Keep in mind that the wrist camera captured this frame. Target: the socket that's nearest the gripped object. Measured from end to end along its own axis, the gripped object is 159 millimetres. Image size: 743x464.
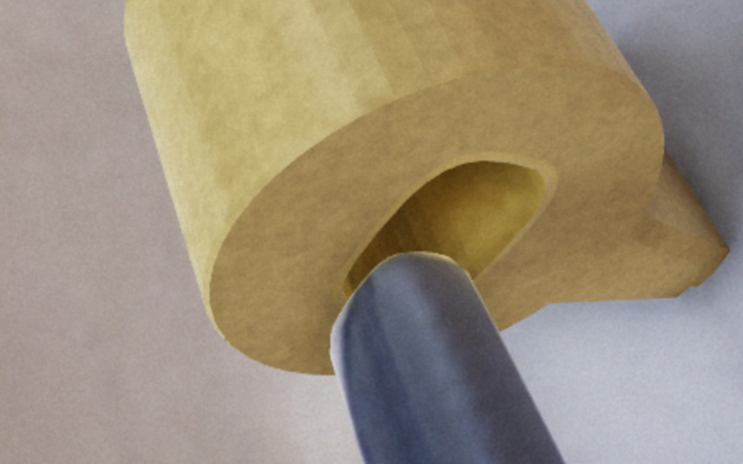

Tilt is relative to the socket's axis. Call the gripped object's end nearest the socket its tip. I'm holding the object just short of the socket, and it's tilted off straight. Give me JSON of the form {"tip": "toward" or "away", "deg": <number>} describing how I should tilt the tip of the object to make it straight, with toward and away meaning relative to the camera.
{"tip": "toward", "deg": 4}

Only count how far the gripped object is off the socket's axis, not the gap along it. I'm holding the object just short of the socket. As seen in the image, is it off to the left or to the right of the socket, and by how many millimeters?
To the left, 5.4 mm

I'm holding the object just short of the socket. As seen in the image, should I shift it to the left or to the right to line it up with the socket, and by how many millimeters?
To the right, 5.4 mm
